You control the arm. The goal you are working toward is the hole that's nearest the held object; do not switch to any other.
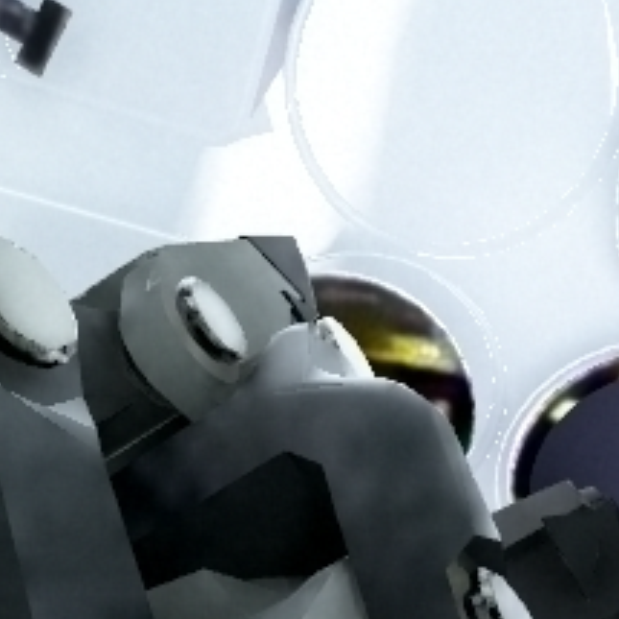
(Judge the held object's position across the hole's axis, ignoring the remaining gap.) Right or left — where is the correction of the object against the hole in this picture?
Right

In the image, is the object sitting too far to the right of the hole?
No

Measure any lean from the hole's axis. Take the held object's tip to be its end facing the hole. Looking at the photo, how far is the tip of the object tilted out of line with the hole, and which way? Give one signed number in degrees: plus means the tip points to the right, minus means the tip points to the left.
4.5°

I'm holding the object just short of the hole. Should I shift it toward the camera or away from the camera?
I should shift it away from the camera.
